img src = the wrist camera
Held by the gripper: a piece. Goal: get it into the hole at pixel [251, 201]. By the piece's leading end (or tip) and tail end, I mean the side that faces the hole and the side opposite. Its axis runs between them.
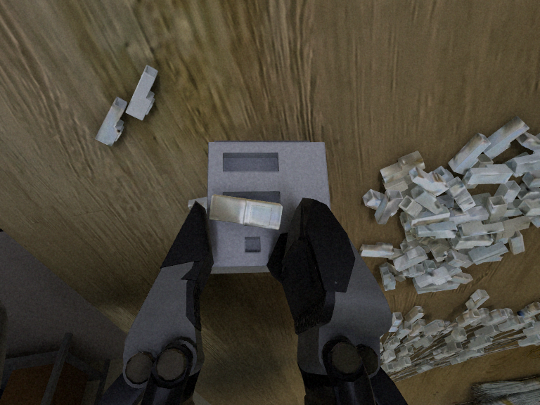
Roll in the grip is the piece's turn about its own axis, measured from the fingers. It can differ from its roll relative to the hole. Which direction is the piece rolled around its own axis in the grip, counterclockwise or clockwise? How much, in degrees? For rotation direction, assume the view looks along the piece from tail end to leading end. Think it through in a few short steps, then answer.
Across its leading end, its midline runs from (211, 205) to (278, 214)
Square in the fingers, that would run from (211, 210) to (278, 210)
So it's rolled about 8° clockwise
Final answer: clockwise, 8 degrees
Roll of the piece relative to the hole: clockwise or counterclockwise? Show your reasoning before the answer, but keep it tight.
Across its leading end, its midline runs from (211, 205) to (278, 214)
Matched to the hole, that would run from (211, 210) to (278, 209)
So it's rolled about 9° clockwise
Final answer: clockwise
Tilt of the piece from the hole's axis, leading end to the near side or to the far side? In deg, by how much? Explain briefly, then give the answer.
Leading end at (245, 210)
10 mm back along its center line: (245, 213)
If it were straight, that would be at (245, 202)
The difference has a component of 10.6 px to the near side
At about 2.7 px/mm, that's 10.6 / 2.7 = 3.9 mm
Its tail end leans asin(3.9 / 10) = 23° that way, so its leading end points to the far side
Final answer: far side, 23 degrees
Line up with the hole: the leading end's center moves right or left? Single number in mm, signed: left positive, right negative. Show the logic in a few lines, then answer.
Leading end at (245, 210), hole at (251, 201)
Gap along the axis ≈ 25.3 mm
Pushed straight in, it lands at (245, 226)
Its miss has a component of 5.4 px left
Scale that way ≈ 2.2 px/mm
Offset = 5.4 / 2.2 = 2.5 mm
Final answer: -2.5
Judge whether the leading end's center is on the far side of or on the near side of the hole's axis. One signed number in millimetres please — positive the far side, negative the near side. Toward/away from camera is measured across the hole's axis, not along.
-11.7
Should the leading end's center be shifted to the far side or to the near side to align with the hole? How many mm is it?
far side, 11.7 mm
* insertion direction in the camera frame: [-0.07, 0.30, 0.95]
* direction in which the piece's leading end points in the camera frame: [-0.08, -0.10, 0.99]
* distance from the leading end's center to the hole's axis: 12.0 mm
